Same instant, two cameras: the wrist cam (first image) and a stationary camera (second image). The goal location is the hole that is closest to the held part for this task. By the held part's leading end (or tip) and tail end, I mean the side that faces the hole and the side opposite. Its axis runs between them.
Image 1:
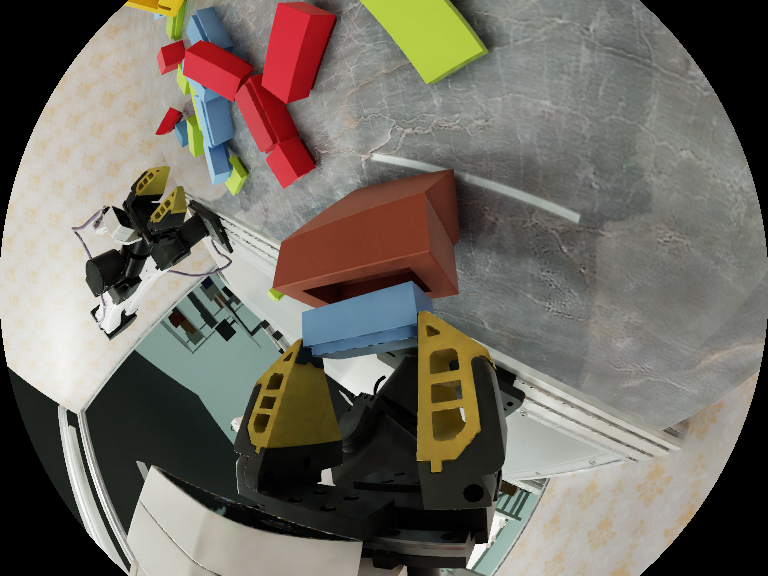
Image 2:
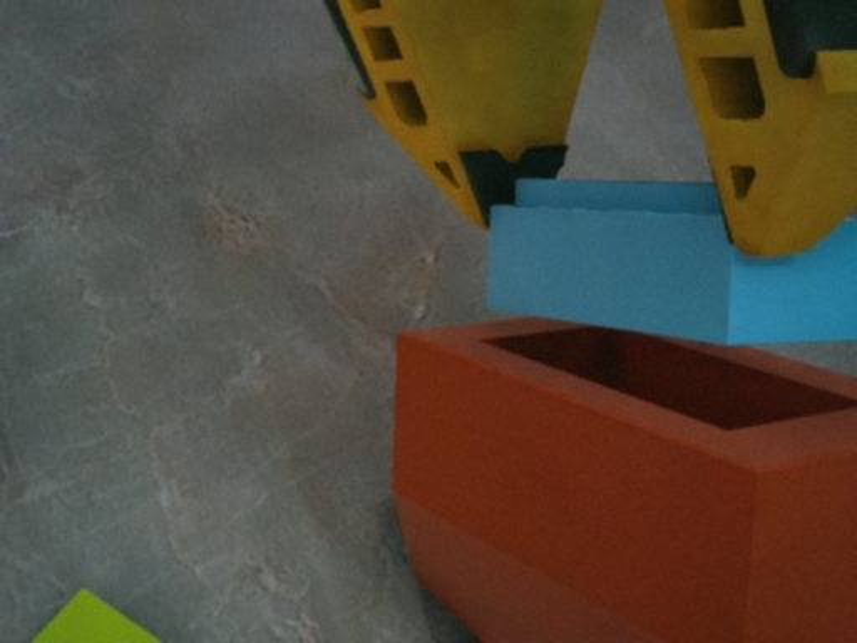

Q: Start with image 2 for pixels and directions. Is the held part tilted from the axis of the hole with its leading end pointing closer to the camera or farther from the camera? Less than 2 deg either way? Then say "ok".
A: closer
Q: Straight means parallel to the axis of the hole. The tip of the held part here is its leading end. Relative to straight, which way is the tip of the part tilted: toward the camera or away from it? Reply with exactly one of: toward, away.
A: toward
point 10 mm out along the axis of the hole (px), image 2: (665, 313)
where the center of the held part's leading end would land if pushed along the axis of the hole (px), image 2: (662, 369)
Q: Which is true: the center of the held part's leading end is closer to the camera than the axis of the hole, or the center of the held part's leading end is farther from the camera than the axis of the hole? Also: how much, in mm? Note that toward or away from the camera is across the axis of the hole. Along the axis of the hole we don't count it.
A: 0.6 mm farther
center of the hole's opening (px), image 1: (365, 291)
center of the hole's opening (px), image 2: (661, 370)
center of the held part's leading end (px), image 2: (665, 323)
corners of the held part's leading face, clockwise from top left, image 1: (301, 312), (411, 280), (431, 298), (334, 322)
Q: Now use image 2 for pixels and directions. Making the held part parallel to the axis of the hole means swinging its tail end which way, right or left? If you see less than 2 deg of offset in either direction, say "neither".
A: neither
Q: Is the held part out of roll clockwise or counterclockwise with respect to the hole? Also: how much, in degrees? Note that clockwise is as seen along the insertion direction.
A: 2 deg clockwise
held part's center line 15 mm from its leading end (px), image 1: (368, 333)
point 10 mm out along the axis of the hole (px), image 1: (364, 308)
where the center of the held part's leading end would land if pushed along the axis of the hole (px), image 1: (366, 291)
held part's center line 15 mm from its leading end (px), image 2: (669, 236)
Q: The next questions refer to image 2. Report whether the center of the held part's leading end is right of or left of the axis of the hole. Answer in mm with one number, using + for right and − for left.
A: 0.1
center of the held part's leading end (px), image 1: (366, 305)
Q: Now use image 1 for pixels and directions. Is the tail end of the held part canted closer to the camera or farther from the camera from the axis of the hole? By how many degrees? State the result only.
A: 0 deg
